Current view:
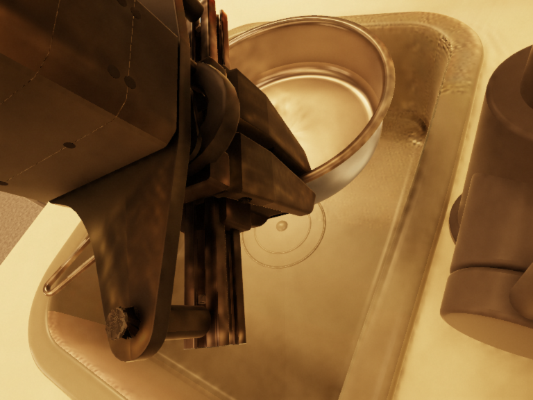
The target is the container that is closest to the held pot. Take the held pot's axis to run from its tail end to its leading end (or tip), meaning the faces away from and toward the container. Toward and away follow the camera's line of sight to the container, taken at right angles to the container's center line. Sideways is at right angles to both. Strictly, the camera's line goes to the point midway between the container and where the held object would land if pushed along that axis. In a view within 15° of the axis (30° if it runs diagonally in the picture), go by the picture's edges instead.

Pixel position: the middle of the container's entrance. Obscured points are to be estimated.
(245, 170)

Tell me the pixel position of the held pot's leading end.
(286, 136)

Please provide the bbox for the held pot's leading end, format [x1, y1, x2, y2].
[207, 74, 377, 213]

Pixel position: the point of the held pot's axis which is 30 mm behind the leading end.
(266, 89)

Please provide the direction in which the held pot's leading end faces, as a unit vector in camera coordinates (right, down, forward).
[0.31, 0.49, 0.81]

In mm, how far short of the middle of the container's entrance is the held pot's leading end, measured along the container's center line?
7.3 mm

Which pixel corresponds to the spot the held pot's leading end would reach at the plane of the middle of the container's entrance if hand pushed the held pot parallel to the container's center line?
(290, 145)

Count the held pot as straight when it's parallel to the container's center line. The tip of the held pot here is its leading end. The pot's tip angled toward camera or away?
away

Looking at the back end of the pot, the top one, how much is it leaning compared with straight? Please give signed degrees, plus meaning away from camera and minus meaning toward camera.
-2°

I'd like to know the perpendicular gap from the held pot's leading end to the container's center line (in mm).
26.0 mm
